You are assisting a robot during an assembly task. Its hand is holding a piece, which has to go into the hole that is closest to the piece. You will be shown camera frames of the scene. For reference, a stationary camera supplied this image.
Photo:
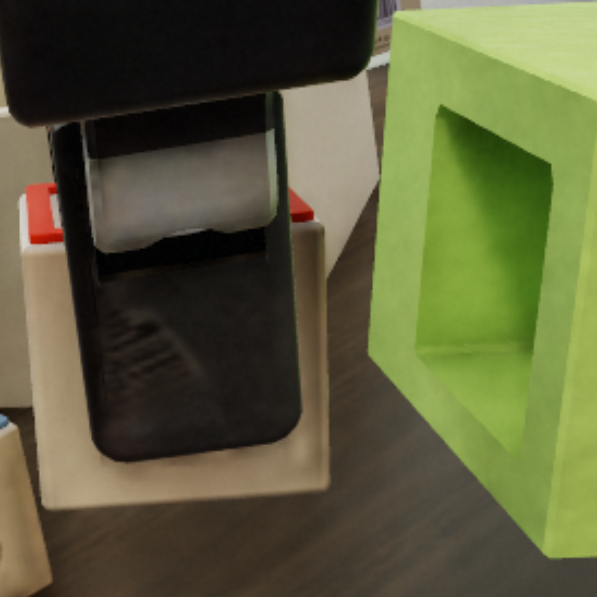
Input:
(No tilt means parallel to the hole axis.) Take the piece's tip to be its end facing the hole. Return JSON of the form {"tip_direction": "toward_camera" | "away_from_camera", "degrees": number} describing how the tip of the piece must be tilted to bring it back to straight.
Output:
{"tip_direction": "away_from_camera", "degrees": 5}
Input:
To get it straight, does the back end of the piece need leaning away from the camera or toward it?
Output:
Toward the camera
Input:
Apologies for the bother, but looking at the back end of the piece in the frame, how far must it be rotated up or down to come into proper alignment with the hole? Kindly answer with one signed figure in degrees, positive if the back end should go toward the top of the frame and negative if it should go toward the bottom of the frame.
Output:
+2°
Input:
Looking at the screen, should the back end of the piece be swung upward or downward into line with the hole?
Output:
upward
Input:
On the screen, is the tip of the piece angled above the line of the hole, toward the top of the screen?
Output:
Yes
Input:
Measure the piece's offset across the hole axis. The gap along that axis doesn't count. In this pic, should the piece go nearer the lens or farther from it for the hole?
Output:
Nearer
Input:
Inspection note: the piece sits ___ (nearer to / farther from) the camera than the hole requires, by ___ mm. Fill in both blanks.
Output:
Farther from, 2.6 mm
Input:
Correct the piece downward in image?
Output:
No
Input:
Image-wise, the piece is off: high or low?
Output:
Low
